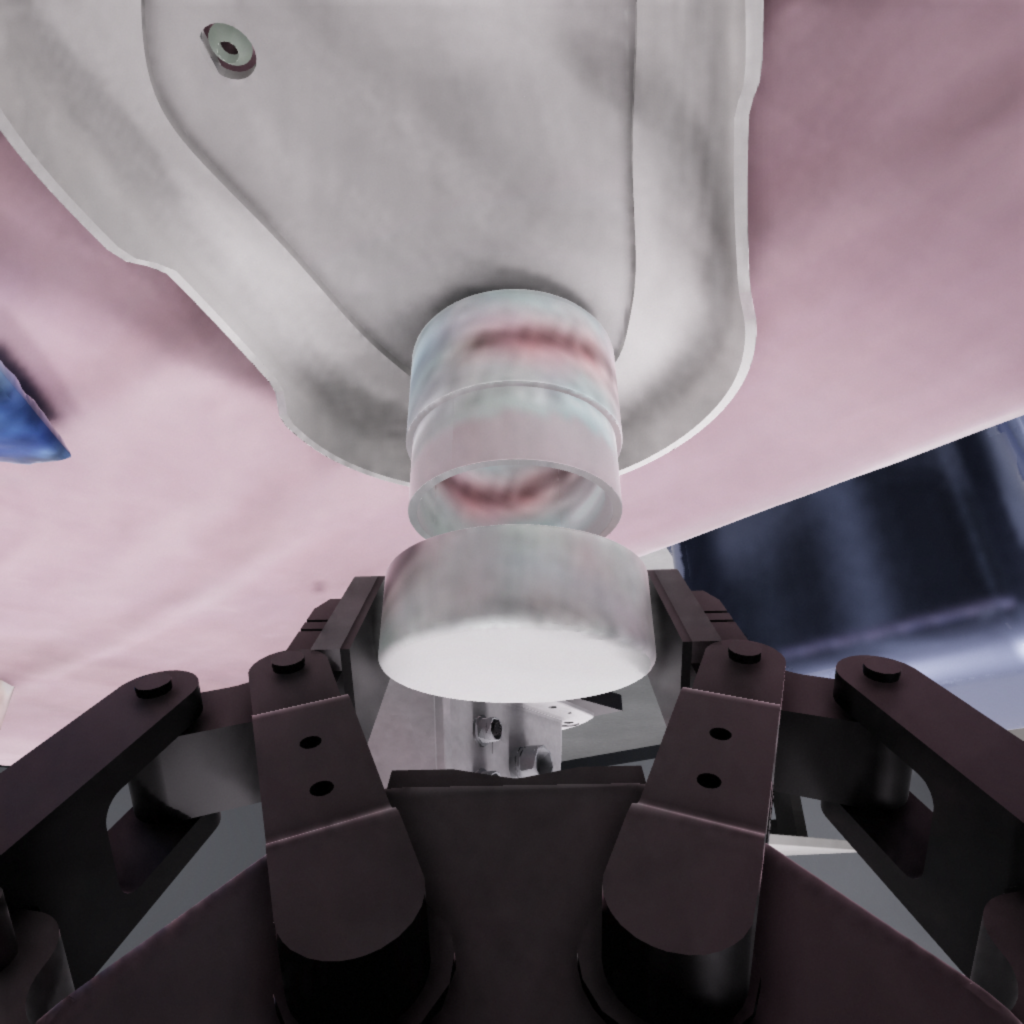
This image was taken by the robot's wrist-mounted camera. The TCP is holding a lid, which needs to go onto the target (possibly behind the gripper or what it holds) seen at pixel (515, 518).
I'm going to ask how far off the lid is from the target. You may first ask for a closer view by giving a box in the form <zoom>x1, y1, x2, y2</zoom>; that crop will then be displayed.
<zoom>360, 420, 720, 780</zoom>
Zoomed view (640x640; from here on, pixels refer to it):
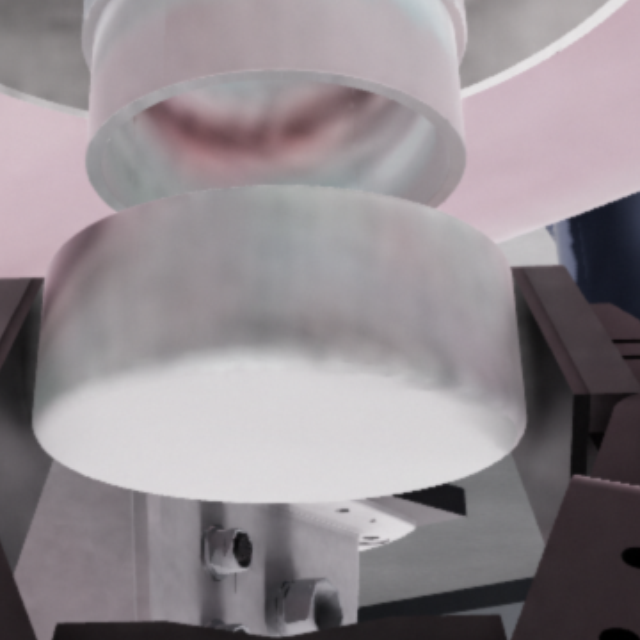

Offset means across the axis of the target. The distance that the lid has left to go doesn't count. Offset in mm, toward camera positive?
-7 mm

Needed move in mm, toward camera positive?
7 mm

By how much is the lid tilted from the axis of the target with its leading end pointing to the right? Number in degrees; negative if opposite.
0.4

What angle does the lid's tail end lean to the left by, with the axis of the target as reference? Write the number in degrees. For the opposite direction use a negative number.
0.4
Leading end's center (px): (278, 290)
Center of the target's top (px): (275, 174)
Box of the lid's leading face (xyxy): [44, 184, 511, 367]
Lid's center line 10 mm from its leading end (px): (278, 370)
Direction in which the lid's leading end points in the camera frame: [0.00, -0.88, 0.48]
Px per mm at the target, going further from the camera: 3.9
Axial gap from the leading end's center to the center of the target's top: 12 mm
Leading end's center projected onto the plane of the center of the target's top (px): (276, 202)
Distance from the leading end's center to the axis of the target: 7 mm
